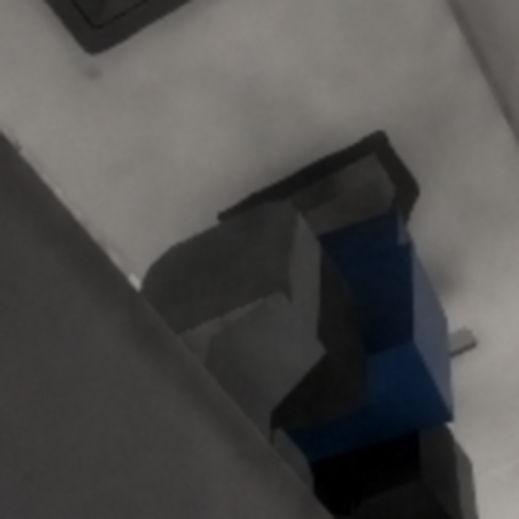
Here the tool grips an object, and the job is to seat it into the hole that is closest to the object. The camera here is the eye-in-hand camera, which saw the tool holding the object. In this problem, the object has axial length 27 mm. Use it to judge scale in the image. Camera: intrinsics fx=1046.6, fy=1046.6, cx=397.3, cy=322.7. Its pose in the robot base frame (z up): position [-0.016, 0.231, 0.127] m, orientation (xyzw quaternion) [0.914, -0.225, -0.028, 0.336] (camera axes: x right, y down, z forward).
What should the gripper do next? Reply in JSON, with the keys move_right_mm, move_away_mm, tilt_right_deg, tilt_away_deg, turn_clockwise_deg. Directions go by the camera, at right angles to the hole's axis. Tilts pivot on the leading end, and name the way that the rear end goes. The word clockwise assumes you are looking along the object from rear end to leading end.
{"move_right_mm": -1.8, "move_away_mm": -2.7, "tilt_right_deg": 5, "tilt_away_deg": -1, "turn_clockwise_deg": 0}
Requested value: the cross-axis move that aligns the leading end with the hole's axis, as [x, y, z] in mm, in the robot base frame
[-0.6, 3.2, 0.0]
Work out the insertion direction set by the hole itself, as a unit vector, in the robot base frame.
[0.00, 0.00, -1.00]
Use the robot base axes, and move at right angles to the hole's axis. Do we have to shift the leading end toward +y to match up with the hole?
Yes
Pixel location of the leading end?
(345, 254)
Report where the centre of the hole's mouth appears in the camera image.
(327, 216)
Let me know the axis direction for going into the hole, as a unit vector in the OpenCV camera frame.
[-0.10, -0.63, 0.77]
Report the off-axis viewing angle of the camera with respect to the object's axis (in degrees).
37 deg
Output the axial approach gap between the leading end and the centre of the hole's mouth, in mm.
4.7 mm
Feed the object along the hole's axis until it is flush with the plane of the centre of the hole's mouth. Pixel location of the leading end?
(343, 232)
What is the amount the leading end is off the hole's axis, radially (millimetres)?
3.3 mm
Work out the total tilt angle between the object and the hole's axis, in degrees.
5 deg
